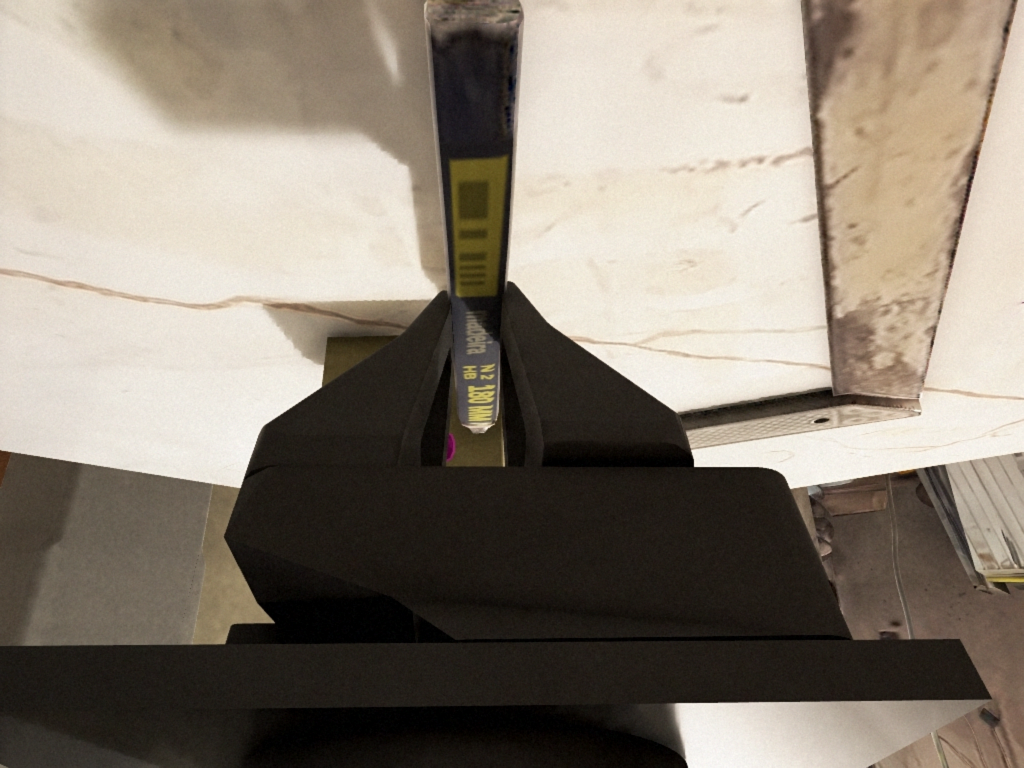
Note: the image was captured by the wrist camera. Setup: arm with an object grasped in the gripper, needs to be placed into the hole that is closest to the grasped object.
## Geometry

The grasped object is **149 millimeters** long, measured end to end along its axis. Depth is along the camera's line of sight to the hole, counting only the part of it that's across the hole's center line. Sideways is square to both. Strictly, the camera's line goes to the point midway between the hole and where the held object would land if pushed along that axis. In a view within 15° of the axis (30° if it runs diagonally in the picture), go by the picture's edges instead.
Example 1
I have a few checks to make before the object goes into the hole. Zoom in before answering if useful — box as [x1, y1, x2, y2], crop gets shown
[340, 330, 610, 600]
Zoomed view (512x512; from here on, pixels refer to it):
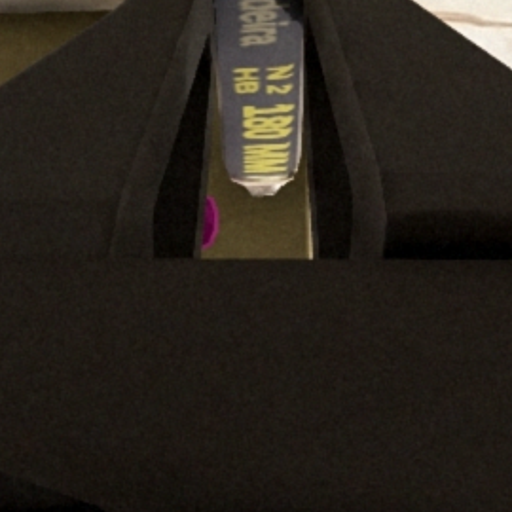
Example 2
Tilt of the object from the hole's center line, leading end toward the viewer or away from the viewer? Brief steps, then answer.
If it were straight, the object would be seen about 19° from end-on
It's seen about 22° from end-on
Its rear end leans 22 - 19 = 3° away from the viewer, so its leading end points toward the viewer
Answer: Toward
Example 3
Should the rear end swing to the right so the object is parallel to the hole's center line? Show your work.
Leading end at [263, 192]
50 mm back along its center line: [262, 64]
If it were straight, that would be at [234, 86]
The difference has a component of 34.7 px to the right
At about 6.79 px/mm, that's 34.7 / 6.79 = 5.1 mm
Its rear end leans asin(5.1 / 50) = 6° that way, so its leading end points to the left
Answer: No
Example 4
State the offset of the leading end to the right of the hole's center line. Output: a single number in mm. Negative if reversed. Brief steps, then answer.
Leading end at [263, 192], hole at [172, 222]
Gap along the axis ≈ 8.2 mm
Pushed straight in, it lands at [266, 205]
Its miss has a component of 93.7 px to the right
Scale that way ≈ 5.21 px/mm
Offset = 93.7 / 5.21 = 18.0 mm
Answer: 18.0
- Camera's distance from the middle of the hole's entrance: 22.3 cm
